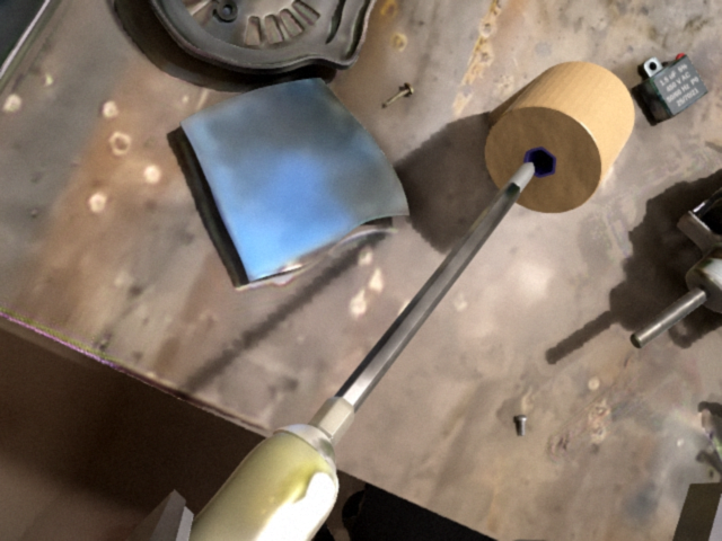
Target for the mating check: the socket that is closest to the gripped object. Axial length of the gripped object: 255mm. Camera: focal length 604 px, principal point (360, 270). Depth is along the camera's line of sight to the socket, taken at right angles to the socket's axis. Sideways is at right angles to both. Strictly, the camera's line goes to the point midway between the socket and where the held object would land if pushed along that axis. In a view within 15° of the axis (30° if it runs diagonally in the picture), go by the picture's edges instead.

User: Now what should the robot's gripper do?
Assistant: Move the gripped object 2.3 mm to the right and 2.6 mm further from the camera. Then push it straight in.
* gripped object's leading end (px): (531, 163)
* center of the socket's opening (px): (540, 162)
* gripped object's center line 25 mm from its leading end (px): (506, 196)
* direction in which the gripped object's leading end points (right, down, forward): [0.54, -0.58, 0.61]
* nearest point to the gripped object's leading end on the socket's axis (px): (533, 171)
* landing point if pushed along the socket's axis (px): (539, 154)
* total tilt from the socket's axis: 1°
